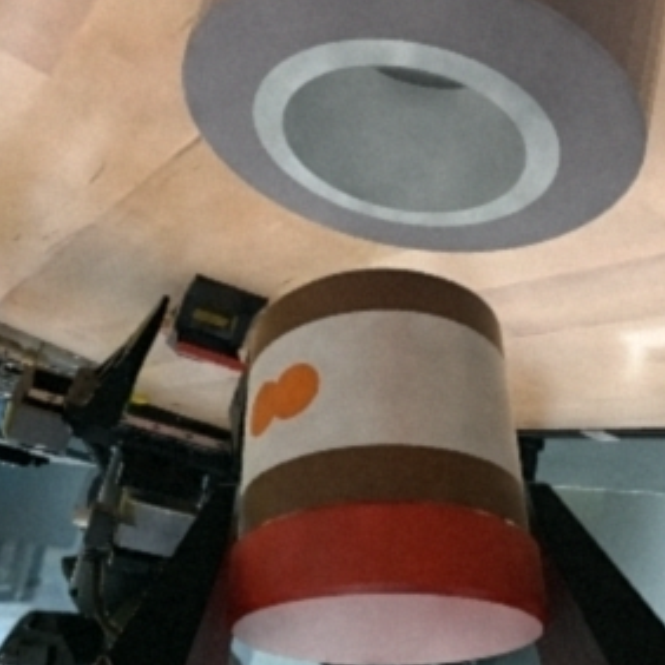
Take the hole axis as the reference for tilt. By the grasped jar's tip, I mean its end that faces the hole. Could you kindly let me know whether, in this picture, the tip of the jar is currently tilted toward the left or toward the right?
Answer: The tip is tilted toward the left.
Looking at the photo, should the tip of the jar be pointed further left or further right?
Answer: It should be pointed further right.
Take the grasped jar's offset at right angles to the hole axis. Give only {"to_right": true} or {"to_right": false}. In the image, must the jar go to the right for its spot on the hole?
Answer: {"to_right": false}
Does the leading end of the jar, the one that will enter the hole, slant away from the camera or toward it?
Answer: away
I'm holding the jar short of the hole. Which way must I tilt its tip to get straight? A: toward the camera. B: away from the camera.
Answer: A
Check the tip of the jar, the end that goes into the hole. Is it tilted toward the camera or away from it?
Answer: Away from it
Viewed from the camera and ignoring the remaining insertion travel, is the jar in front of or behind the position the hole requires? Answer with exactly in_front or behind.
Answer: in_front
